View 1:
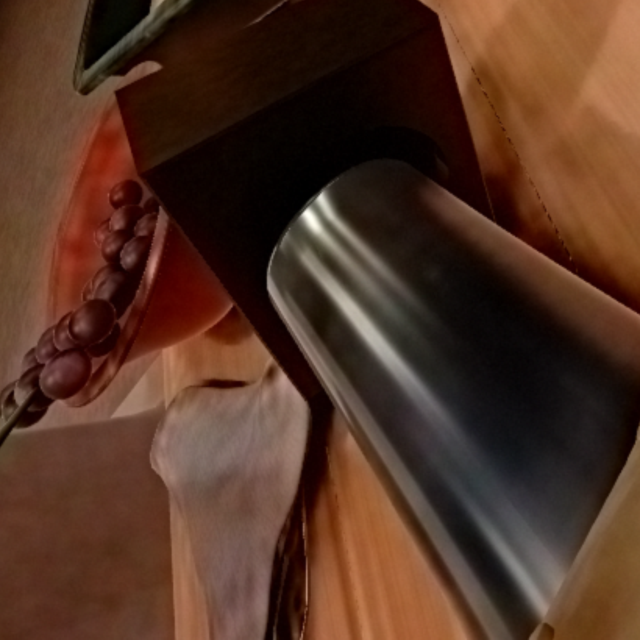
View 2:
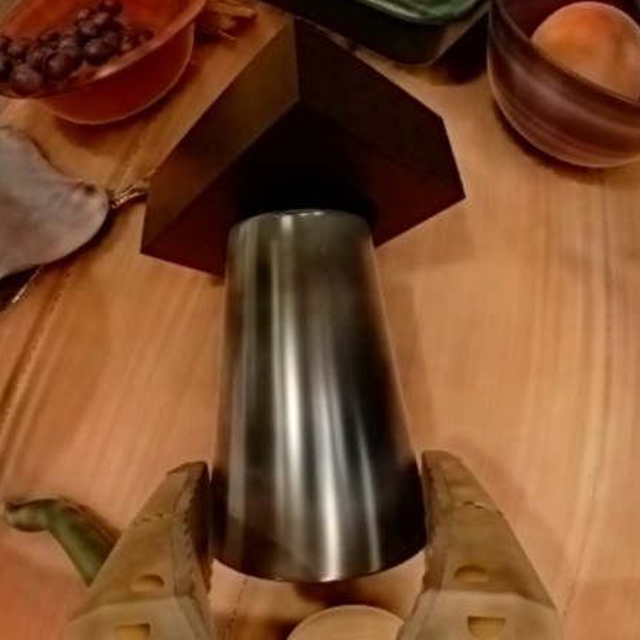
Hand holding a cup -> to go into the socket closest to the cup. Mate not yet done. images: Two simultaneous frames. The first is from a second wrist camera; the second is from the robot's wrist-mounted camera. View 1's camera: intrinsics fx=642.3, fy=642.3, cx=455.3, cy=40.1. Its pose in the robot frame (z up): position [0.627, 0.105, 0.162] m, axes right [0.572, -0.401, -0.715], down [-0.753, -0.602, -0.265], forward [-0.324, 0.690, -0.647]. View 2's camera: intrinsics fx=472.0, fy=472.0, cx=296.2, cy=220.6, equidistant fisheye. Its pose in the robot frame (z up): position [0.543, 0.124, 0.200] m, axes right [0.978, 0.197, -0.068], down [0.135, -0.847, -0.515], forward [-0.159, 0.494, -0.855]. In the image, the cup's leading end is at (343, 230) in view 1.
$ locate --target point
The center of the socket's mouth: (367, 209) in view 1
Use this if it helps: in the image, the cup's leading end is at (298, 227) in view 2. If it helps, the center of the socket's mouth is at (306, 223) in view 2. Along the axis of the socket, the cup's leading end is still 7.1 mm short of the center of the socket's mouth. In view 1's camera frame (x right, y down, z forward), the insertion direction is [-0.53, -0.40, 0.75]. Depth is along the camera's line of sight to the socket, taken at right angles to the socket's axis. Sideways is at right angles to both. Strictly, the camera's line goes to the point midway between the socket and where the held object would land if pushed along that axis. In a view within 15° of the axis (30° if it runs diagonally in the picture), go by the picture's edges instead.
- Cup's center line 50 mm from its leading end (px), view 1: (479, 373)
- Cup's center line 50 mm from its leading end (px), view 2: (306, 374)
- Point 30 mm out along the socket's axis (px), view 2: (311, 299)
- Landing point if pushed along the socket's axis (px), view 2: (297, 209)
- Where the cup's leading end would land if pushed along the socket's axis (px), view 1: (333, 214)
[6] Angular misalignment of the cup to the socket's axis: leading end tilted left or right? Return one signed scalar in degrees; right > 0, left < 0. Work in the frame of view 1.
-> -9
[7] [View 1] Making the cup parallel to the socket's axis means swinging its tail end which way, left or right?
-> Left
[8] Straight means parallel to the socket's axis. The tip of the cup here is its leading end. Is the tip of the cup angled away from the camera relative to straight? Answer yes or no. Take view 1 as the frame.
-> no
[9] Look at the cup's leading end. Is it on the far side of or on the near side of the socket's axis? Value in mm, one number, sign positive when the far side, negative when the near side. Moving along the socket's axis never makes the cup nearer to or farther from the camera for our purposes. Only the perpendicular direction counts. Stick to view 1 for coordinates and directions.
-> -6.4
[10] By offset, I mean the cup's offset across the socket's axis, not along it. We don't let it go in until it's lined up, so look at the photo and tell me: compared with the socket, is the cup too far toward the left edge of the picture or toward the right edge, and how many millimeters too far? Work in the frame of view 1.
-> Toward the left edge, 8.1 mm
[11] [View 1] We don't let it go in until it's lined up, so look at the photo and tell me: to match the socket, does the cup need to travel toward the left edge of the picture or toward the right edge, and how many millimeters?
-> Toward the right edge, 8.1 mm
